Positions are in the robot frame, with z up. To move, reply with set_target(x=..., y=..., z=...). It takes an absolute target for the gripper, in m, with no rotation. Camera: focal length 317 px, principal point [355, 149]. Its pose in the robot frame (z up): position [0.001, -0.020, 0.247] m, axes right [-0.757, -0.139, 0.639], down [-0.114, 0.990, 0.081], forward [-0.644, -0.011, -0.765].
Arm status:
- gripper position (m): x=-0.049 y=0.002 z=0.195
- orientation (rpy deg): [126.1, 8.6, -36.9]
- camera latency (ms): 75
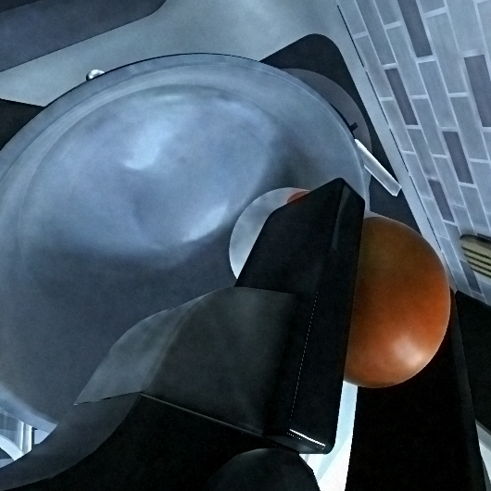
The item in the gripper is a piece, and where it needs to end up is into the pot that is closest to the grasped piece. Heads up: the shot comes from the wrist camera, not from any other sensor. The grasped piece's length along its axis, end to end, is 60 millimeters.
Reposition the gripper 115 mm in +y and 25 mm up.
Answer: set_target(x=-0.049, y=0.117, z=0.220)
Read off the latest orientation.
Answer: [126.1, 8.6, -36.9]
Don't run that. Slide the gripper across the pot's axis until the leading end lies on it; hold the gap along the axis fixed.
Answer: set_target(x=-0.040, y=0.007, z=0.195)
